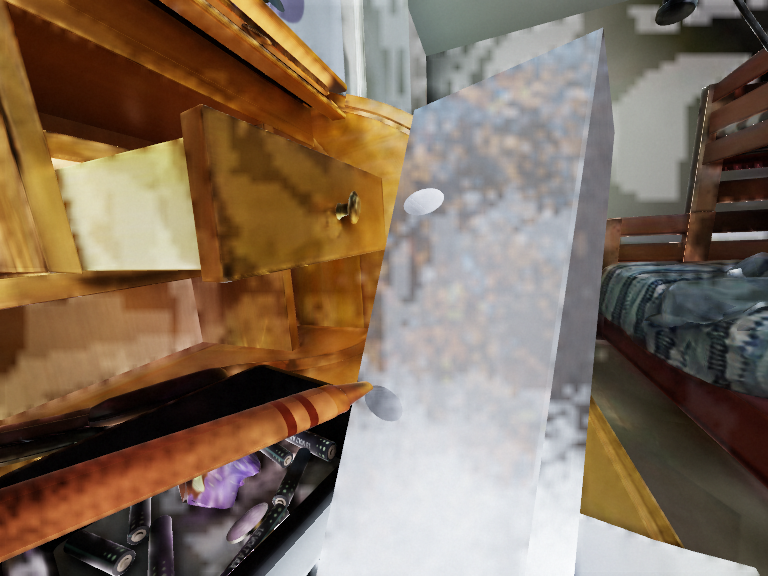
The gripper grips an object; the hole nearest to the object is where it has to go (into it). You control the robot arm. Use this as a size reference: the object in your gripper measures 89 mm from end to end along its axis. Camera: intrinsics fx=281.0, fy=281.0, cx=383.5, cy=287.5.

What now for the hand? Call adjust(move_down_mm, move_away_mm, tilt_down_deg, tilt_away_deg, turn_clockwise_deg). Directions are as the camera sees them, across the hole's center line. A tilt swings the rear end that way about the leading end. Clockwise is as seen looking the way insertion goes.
adjust(4.7, -1.4, -12, -6, 0)
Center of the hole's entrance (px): x=382, y=402
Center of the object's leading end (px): x=368, y=385
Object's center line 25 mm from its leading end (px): x=280, y=418
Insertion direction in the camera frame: [0.66, 0.21, 0.72]
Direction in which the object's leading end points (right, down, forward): [0.70, -0.02, 0.72]
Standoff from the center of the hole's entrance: 3.4 mm
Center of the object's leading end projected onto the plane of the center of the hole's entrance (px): x=377, y=384
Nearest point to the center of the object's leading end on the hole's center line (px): x=373, y=403
